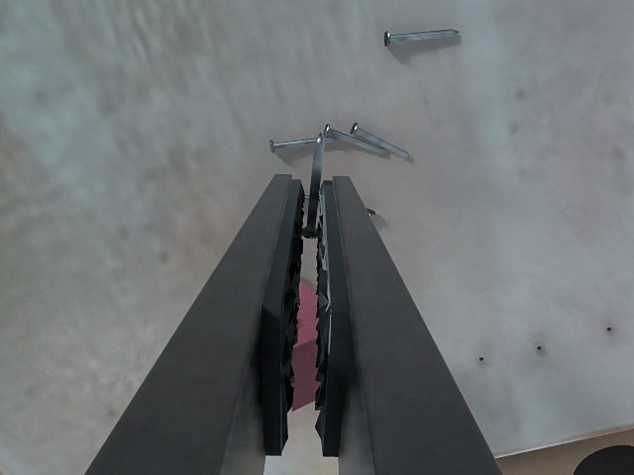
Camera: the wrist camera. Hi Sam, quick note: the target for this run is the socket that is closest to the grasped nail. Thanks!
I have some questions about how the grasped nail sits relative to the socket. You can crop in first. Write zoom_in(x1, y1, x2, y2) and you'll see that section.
zoom_in(80, 20, 420, 360)
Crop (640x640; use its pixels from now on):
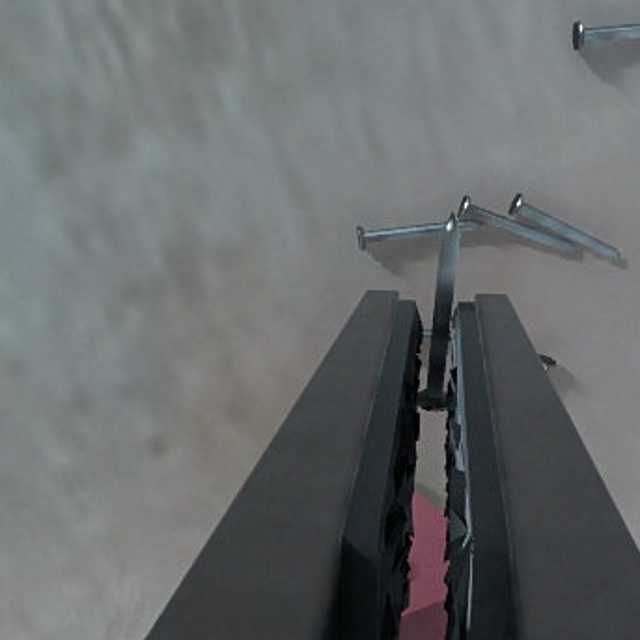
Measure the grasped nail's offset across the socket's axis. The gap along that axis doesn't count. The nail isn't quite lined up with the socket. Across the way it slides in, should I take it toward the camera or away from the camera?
away
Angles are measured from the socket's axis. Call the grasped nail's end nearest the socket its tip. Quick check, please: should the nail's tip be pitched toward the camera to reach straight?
Yes
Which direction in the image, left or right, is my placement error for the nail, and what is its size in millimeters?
Right, 4.8 mm
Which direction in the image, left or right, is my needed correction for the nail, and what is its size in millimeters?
Left, 4.8 mm
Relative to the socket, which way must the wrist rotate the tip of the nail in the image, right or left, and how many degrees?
Right, 6 degrees
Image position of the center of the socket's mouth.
(403, 571)
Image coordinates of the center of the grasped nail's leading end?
(433, 402)
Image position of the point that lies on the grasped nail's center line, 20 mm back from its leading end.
(449, 247)
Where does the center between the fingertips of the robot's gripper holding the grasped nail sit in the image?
(434, 384)
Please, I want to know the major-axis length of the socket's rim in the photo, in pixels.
37 px
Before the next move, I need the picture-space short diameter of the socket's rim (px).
21 px
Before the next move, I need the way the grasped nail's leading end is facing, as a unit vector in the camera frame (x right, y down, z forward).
[-0.10, 0.85, 0.53]
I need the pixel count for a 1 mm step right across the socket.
6.5
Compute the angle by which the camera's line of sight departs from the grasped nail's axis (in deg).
59°
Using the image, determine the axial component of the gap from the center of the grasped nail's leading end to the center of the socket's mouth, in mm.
31.4 mm
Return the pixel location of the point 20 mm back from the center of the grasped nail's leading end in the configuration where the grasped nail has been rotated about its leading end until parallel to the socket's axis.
(429, 238)
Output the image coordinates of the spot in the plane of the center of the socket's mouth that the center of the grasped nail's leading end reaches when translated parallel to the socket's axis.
(438, 611)
